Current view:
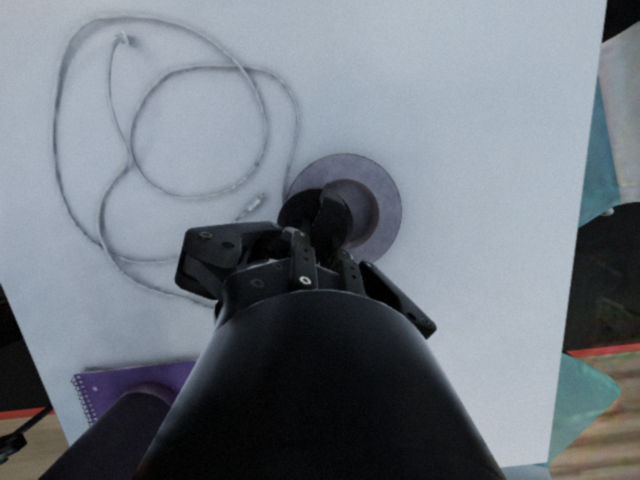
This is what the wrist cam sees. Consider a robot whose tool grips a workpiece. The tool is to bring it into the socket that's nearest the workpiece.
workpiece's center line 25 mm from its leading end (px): (315, 231)
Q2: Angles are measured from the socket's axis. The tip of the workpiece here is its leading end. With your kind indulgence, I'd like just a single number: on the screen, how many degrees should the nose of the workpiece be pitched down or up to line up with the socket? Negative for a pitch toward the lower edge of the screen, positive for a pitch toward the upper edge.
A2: -11°
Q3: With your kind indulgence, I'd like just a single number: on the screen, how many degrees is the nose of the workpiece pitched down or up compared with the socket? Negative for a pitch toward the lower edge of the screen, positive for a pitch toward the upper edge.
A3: +11°
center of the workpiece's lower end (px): (315, 223)
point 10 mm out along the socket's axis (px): (344, 216)
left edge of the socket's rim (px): (307, 215)
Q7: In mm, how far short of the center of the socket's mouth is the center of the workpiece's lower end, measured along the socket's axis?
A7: Unclear when looking along the axis: roughly 0 to 13 mm. A look from the side would help.
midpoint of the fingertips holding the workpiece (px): (314, 235)
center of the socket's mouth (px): (343, 215)
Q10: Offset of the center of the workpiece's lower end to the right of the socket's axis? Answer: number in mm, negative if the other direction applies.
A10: -30.7
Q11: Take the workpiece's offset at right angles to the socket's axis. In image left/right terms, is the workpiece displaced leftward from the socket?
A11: Yes
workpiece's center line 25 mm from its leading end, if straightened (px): (315, 226)
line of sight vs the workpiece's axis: 18°
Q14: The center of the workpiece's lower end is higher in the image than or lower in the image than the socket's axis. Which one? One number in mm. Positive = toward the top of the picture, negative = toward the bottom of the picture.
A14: -7.6
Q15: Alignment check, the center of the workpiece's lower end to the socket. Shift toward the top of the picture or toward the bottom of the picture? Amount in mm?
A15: 7.6 mm up
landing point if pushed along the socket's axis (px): (315, 222)
